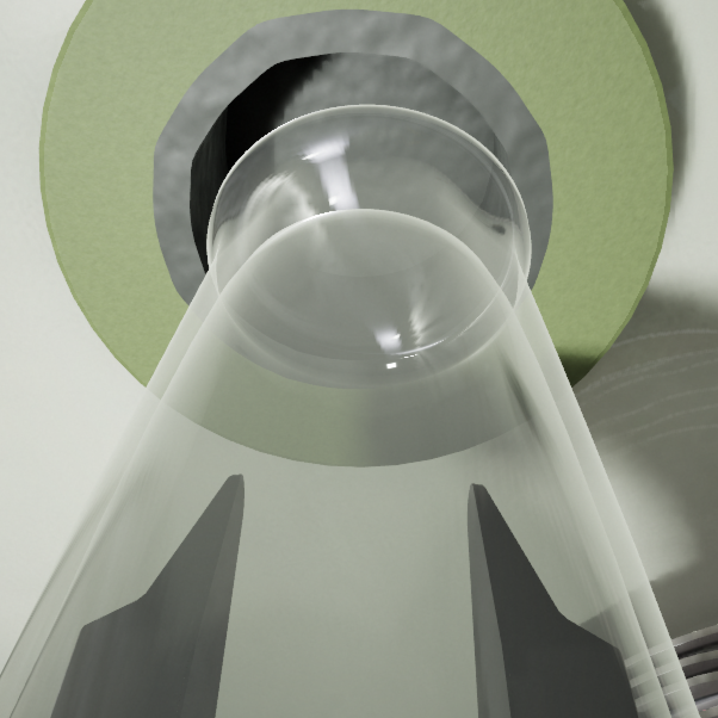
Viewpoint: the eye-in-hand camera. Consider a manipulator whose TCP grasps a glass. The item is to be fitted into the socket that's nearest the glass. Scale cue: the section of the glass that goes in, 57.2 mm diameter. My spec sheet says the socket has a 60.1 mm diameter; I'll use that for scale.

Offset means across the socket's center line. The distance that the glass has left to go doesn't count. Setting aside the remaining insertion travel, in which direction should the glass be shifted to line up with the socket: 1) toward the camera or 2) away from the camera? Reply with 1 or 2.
1
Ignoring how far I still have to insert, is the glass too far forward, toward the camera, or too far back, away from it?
It's too far back.
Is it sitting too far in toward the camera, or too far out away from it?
Too far out away from it
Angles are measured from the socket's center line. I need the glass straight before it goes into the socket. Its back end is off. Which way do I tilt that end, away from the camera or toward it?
Toward the camera.
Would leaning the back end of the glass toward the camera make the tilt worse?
No
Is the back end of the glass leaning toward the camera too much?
No
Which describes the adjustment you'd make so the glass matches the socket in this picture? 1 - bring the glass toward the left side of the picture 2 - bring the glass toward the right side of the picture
1
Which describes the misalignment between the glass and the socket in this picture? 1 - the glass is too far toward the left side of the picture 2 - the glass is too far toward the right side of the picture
2
